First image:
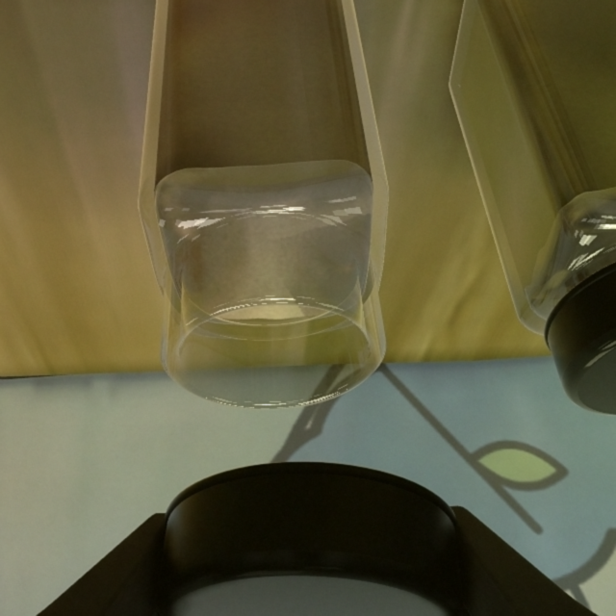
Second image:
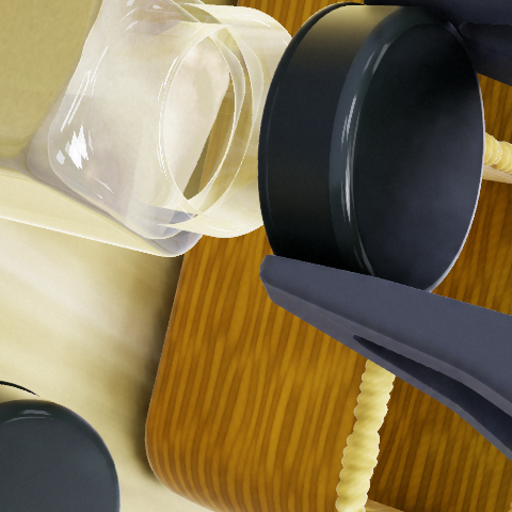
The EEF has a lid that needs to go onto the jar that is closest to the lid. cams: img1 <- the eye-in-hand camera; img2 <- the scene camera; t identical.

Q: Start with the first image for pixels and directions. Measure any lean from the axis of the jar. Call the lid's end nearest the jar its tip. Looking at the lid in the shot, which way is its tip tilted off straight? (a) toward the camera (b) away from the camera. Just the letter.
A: b
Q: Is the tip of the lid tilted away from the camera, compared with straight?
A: Yes
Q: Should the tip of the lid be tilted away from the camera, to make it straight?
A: No
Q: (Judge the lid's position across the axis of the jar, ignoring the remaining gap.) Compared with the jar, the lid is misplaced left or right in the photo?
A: Right
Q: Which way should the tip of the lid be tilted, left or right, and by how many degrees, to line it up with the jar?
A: Left, 6 degrees
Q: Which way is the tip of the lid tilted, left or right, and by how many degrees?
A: Right, 6 degrees
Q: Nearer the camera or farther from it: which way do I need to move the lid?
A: Nearer the camera.
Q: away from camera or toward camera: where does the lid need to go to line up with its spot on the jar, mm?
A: toward camera, 4.4 mm
